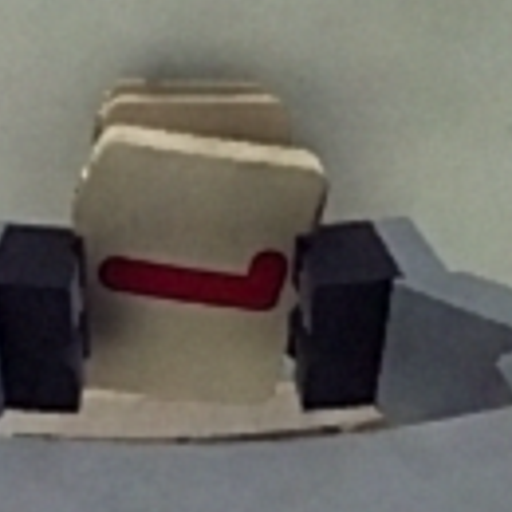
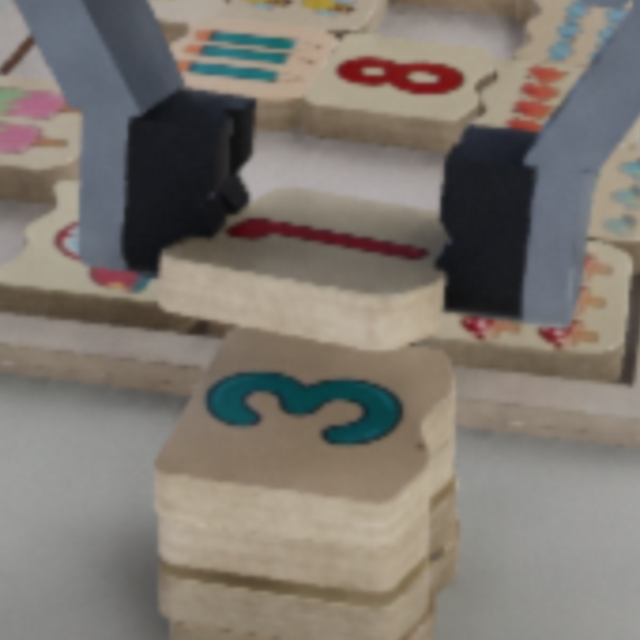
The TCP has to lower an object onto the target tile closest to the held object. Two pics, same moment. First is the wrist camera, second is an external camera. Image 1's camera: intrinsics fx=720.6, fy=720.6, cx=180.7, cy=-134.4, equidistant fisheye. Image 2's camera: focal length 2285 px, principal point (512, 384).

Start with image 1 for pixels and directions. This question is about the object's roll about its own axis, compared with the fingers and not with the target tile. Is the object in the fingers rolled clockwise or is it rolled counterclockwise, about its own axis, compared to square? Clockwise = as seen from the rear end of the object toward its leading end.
Clockwise
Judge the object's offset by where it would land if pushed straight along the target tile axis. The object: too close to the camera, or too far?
Too far
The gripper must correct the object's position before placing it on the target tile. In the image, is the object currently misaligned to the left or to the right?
To the left
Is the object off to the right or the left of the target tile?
It's off to the left.
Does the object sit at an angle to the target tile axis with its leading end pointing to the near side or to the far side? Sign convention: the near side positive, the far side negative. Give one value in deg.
9.8
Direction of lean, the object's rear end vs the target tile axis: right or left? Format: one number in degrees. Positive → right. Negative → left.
-1.2
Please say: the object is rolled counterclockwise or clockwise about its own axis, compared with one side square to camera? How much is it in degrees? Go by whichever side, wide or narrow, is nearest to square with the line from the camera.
Clockwise, 10.5 degrees
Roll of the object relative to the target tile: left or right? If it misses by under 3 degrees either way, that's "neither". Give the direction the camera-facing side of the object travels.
Right
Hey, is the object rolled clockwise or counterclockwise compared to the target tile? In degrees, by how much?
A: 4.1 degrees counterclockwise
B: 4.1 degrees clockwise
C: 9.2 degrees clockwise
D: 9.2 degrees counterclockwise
C
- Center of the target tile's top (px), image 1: (191, 222)
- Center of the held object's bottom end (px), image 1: (182, 265)
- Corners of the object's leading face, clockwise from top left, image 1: (88, 118), (324, 151), (264, 382), (54, 355)
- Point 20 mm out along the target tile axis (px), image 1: (197, 269)
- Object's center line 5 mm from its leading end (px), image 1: (182, 286)
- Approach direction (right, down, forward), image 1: [-0.02, 0.20, 0.98]
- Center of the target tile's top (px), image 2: (316, 408)
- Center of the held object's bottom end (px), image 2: (338, 290)
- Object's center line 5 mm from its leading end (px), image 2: (341, 246)
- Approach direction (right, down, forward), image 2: [-0.07, 0.88, 0.48]
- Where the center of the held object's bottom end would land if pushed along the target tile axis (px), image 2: (334, 402)
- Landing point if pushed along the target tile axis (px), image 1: (180, 233)
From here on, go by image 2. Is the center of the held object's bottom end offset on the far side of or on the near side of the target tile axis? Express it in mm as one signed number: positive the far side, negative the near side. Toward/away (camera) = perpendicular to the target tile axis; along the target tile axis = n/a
1.4
